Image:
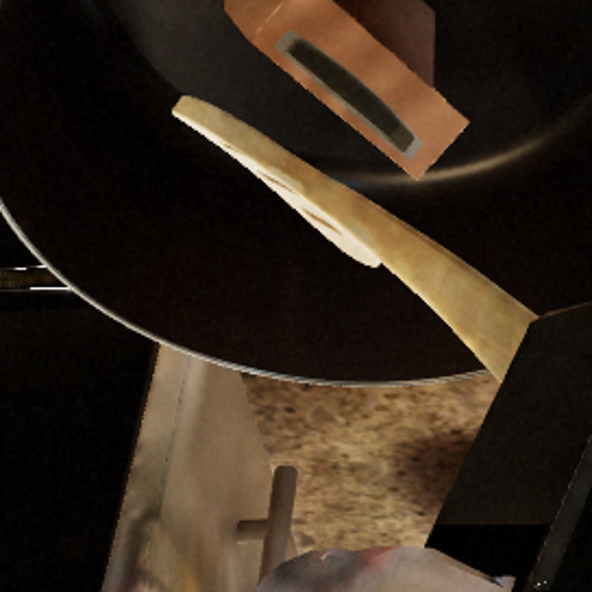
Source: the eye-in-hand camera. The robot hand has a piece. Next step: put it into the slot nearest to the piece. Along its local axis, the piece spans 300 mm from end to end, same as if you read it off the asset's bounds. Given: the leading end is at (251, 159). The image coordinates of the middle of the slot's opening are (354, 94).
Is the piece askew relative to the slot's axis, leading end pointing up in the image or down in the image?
down
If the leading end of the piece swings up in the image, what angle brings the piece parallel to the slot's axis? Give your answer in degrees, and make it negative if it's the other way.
15.2
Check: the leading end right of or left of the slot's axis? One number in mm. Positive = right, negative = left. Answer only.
-29.9
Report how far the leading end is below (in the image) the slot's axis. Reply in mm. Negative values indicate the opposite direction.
14.0
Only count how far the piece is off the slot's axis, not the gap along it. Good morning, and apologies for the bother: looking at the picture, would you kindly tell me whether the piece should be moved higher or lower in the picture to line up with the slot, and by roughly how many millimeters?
Higher, by 14.0 mm
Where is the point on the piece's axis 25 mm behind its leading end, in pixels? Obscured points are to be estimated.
(266, 170)
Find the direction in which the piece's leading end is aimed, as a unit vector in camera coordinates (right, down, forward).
[-0.29, -0.16, 0.94]
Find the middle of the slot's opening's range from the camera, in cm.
35.8 cm
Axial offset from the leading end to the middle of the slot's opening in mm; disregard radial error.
1.6 mm
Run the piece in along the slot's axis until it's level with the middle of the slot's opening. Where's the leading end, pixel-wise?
(250, 157)
